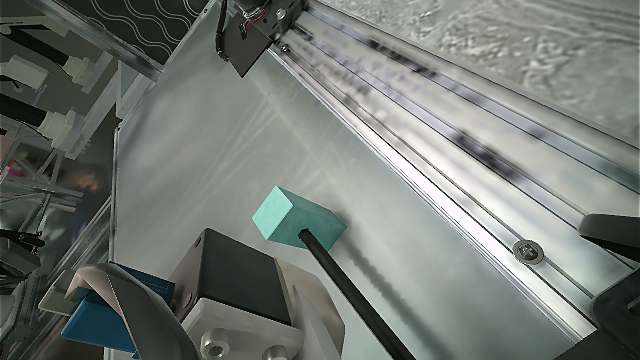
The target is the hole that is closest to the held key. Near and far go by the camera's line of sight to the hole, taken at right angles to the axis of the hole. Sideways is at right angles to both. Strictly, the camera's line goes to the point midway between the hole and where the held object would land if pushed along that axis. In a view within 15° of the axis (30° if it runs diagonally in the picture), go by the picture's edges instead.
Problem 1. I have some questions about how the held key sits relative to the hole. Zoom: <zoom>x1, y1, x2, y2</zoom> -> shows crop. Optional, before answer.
<zoom>240, 190, 340, 290</zoom>
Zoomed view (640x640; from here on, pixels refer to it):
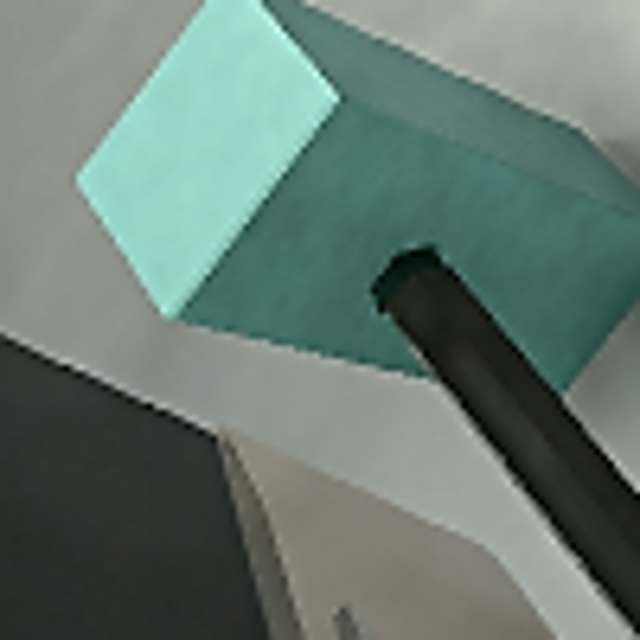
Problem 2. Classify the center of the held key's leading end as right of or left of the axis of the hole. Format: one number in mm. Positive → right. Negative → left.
0.0
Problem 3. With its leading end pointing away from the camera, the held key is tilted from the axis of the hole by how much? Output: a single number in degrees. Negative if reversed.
1
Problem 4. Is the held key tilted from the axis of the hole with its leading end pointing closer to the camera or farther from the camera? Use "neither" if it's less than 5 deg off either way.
neither
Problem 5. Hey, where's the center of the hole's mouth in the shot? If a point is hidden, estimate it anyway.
(408, 279)
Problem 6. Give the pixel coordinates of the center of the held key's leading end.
(422, 297)
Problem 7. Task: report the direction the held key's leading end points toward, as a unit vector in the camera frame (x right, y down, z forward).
[-0.55, -0.50, 0.67]
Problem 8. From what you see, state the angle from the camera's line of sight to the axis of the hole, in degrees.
55
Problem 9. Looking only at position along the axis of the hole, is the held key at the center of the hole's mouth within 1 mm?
no
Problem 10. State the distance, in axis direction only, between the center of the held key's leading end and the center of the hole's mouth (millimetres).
4.8
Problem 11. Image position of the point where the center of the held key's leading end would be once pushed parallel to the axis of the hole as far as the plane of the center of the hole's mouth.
(398, 268)
